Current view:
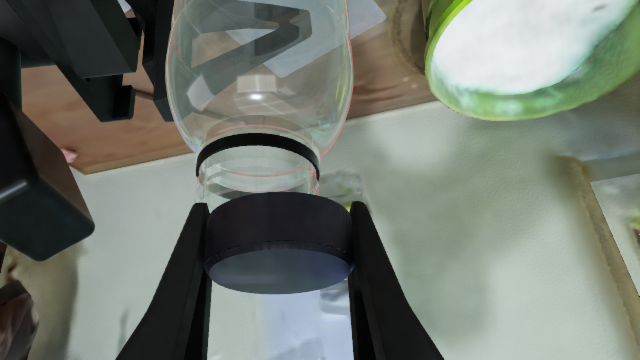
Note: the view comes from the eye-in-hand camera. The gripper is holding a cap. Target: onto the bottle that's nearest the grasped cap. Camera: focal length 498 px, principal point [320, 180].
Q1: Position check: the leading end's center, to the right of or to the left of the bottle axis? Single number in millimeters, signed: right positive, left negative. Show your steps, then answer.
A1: Leading end at [280, 224], bottle at [257, 214]
Gap along the axis ≈ 9.6 mm
Pushed straight on, it lands at [280, 193]
Its miss has a component of 22.6 px right
Scale that way ≈ 3.45 px/mm
Offset = 22.6 / 3.45 = 6.6 mm
So: 6.6

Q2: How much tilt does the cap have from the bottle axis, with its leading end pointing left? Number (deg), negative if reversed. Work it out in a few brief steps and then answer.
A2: Leading end at [280, 224]
10 mm back along its center line: [280, 259]
If it were straight, that would be at [279, 259]
The difference has a component of 0.8 px right
At about 3.85 px/mm, that's 0.8 / 3.85 = 0.2 mm
Its tail end leans asin(0.2 / 10) = 1° that way, so its leading end points left
So: 1

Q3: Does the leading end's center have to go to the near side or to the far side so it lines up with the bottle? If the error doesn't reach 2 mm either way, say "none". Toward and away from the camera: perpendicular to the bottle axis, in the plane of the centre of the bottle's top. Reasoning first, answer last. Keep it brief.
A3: Leading end at [280, 224], bottle at [257, 214]
Gap along the axis ≈ 9.6 mm
Pushed straight on, it lands at [280, 193]
Its miss has a component of 22.1 px to the near side
Scale that way ≈ 1.48 px/mm
Offset = 22.1 / 1.48 = 14.9 mm
So: Far side

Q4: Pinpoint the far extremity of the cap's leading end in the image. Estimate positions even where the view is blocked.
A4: [278, 250]

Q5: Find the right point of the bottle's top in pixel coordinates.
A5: [317, 215]

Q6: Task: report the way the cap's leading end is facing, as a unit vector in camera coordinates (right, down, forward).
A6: [-0.05, -0.88, 0.48]
